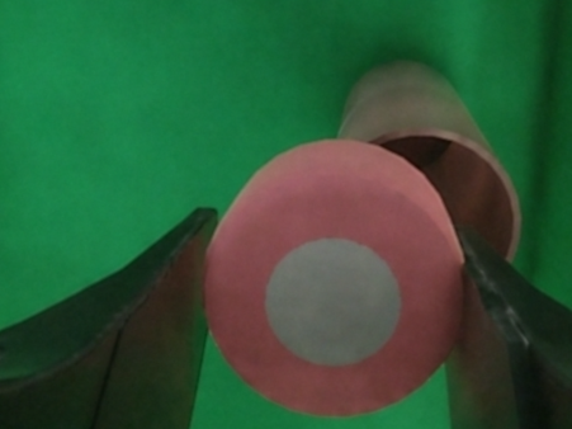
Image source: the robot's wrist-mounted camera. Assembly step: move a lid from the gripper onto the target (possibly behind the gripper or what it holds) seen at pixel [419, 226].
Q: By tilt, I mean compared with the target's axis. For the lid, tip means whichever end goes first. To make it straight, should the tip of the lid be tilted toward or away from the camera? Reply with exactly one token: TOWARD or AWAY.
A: TOWARD
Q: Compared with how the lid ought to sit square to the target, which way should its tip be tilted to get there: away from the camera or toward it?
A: Toward it
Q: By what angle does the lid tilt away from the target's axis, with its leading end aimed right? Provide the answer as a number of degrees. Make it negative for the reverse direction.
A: -1
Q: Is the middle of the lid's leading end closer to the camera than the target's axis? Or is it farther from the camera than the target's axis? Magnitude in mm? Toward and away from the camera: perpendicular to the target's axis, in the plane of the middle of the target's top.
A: farther, 1.6 mm
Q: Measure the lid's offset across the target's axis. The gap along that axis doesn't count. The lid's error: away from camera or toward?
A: Away from the camera.
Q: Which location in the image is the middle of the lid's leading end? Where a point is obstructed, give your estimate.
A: (339, 252)
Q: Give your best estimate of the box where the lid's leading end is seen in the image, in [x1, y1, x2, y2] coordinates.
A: [225, 140, 453, 357]
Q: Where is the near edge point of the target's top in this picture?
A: (419, 126)
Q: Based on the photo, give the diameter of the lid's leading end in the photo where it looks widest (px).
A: 229 px
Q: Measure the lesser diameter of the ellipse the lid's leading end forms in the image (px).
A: 217 px
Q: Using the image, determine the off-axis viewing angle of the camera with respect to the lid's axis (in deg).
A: 19°
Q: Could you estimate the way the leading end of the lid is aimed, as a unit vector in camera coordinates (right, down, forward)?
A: [0.03, -0.21, 0.98]
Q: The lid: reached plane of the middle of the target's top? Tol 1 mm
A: no
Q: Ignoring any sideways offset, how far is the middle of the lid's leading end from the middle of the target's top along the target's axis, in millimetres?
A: 10.3 mm
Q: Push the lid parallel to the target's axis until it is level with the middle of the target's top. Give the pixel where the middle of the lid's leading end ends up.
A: (341, 233)
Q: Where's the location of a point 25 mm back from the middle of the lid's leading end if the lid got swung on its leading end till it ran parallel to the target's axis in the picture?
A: (331, 309)
